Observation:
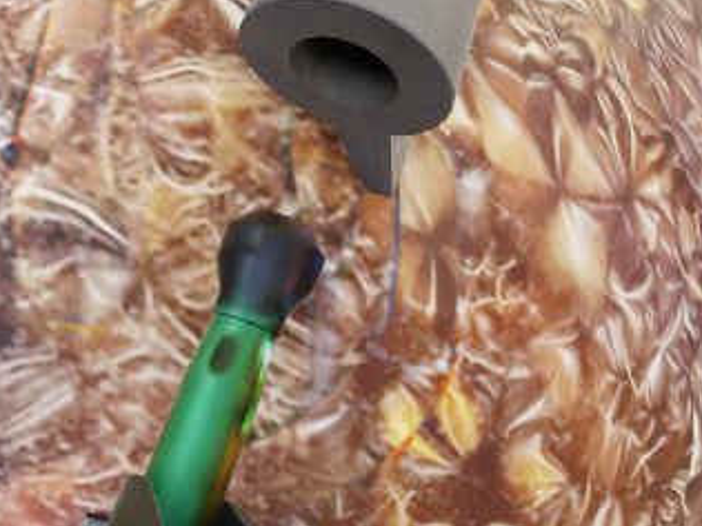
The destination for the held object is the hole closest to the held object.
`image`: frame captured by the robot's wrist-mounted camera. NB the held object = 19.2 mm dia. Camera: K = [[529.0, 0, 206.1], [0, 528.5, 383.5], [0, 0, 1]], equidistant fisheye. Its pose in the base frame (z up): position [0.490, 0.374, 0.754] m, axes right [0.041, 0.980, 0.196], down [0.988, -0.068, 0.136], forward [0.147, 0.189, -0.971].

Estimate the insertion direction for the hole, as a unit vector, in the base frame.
[-0.90, 0.43, 0.00]
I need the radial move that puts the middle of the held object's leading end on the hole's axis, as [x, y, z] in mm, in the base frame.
[-0.6, -1.3, 4.8]
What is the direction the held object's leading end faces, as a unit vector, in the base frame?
[-0.92, 0.40, -0.02]
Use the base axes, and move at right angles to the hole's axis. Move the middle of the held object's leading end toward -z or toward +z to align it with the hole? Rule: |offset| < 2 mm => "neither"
+z
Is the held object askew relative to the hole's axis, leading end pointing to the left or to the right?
left
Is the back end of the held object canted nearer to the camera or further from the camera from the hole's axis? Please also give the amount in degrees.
nearer, 1°
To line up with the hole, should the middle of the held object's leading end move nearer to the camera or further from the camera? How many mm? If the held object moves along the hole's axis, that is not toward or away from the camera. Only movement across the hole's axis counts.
nearer, 5.0 mm
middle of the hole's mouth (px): (343, 74)
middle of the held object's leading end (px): (282, 225)
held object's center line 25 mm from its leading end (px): (235, 352)
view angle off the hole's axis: 56°
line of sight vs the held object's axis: 73°
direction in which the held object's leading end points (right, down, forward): [0.35, -0.94, -0.04]
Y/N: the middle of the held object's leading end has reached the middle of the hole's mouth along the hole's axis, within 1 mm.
no
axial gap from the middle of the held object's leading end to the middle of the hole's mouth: 32.8 mm
